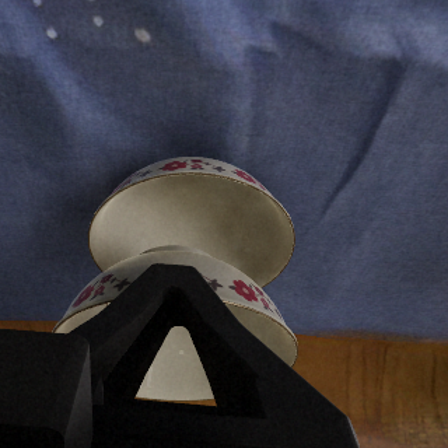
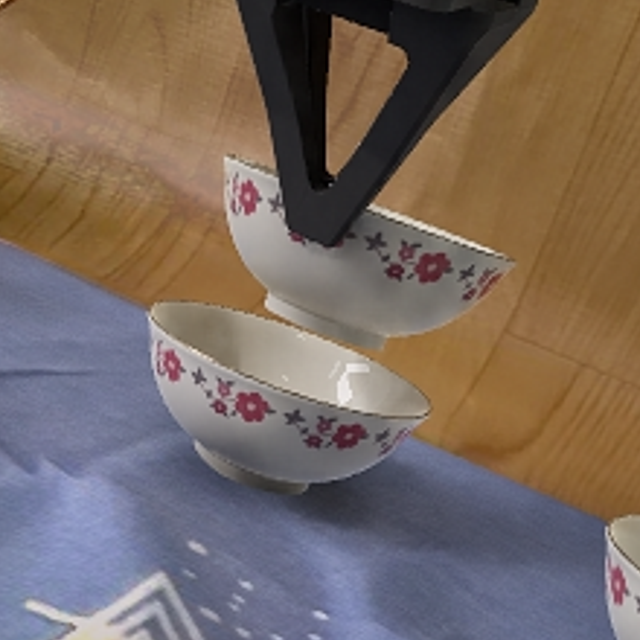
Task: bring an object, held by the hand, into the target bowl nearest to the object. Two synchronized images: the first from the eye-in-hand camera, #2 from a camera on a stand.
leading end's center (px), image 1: (175,271)
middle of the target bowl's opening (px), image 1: (190,249)
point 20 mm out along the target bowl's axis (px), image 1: (190,287)
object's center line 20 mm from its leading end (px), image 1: (173,314)
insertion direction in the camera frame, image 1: [0.04, -0.70, 0.71]
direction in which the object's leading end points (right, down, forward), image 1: [0.03, -0.74, 0.67]
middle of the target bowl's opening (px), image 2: (290,355)
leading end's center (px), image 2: (323,326)
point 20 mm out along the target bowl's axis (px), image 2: (313,294)
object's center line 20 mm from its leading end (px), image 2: (347,264)
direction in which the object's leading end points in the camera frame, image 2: [-0.34, 0.92, 0.22]
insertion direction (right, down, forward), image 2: [-0.32, 0.91, 0.27]
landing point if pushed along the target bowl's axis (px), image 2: (309,363)
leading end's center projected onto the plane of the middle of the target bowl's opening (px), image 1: (175,249)
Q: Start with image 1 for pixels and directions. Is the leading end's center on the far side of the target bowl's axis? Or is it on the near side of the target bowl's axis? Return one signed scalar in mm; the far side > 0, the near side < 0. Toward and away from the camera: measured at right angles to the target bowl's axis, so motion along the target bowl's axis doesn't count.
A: 0
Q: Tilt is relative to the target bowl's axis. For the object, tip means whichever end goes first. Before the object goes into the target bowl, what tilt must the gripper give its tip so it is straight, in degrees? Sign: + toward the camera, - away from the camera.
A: -3°
